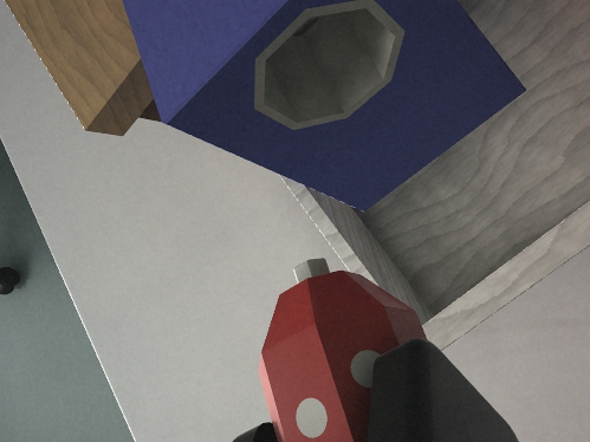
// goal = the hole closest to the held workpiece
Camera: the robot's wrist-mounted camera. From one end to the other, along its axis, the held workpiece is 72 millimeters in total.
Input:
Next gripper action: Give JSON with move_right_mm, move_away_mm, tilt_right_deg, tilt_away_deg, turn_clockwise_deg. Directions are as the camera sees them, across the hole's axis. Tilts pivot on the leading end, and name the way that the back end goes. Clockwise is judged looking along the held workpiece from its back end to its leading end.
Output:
{"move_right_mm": 16.2, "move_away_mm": -2.0, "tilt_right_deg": 5, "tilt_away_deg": -3, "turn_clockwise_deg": 0}
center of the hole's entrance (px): (328, 70)
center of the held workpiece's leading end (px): (309, 265)
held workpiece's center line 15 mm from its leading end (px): (342, 361)
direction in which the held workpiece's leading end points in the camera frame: [-0.29, -0.86, 0.43]
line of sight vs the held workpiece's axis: 68.5°
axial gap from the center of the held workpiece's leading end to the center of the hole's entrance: 30.4 mm
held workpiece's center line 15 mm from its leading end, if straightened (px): (349, 357)
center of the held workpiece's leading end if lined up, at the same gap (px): (407, 212)
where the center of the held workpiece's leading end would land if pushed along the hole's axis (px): (247, 120)
